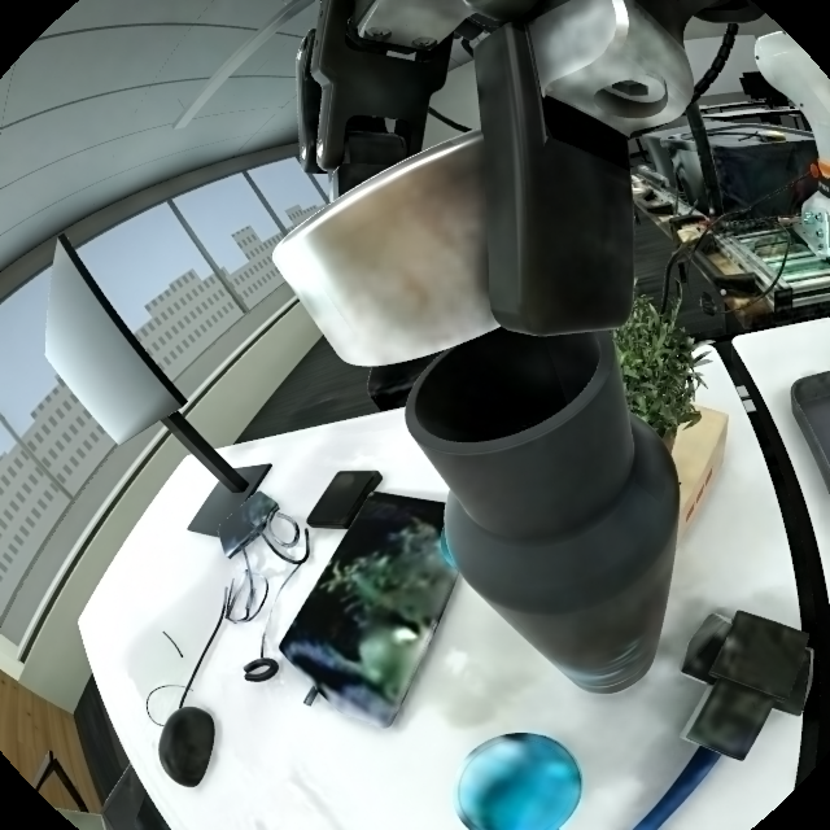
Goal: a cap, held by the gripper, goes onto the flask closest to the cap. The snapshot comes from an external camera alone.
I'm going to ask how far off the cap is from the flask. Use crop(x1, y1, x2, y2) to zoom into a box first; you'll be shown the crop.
crop(320, 190, 780, 650)
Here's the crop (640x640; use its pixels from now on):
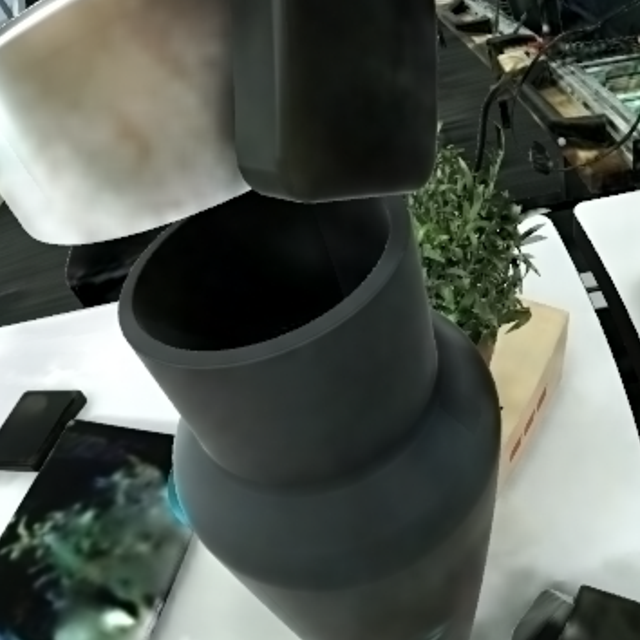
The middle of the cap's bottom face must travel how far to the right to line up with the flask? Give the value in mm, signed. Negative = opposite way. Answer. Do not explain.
-0.9
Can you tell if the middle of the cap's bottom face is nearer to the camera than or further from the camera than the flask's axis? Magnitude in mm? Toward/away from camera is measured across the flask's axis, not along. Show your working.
Leading end at [200, 123], flask at [253, 246]
Gap along the axis ≈ 20.3 mm
Pushed straight on, it lands at [255, 237]
Its miss has a component of 7.4 px further from the camera
Scale that way ≈ 3.29 px/mm
Offset = 7.4 / 3.29 = 2.2 mm
Final answer: Further, 2.2 mm
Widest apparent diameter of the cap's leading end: 406 px
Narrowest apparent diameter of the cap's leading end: 124 px
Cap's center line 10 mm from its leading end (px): [167, 60]
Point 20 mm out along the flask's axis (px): [197, 132]
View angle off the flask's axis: 59 degrees
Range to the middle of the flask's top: 7.9 cm
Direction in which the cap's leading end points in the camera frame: [0.47, 0.72, 0.51]
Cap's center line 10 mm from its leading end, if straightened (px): [166, 60]
